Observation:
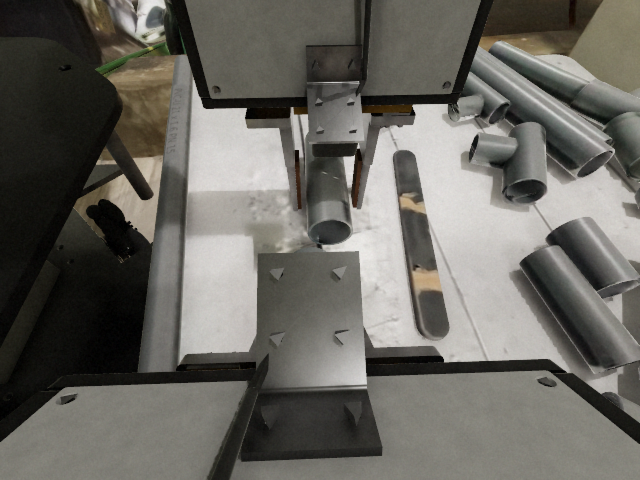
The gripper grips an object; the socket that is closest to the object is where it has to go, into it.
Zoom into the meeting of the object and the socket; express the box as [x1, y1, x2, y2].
[240, 150, 400, 310]
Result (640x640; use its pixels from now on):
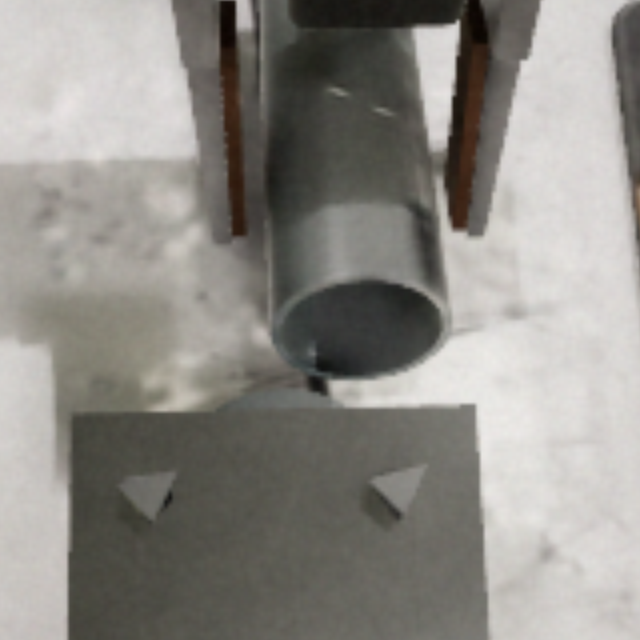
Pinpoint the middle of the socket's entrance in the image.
(361, 328)
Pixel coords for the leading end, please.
(283, 439)
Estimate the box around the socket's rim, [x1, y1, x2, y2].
[281, 278, 442, 372]
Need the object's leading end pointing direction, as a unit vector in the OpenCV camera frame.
[-0.03, -0.78, 0.63]
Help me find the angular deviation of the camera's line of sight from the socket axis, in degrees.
55
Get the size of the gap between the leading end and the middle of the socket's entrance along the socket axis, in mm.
27.7
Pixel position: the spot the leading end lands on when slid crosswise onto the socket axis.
(371, 463)
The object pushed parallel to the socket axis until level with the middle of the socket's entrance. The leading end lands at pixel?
(278, 301)
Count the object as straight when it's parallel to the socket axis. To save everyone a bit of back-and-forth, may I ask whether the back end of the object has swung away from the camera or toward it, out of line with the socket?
Toward
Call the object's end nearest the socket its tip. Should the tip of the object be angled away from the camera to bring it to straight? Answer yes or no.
no
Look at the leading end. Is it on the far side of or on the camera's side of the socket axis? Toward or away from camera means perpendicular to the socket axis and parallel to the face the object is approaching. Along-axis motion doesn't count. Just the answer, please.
Camera's side
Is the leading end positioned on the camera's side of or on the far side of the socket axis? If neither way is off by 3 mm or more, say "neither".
Camera's side
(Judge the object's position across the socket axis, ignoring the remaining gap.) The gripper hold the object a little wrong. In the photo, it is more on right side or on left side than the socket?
Left side
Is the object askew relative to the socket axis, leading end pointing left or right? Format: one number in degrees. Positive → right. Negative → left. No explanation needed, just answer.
+1
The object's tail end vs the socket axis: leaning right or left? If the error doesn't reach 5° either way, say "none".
none
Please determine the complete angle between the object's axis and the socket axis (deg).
5
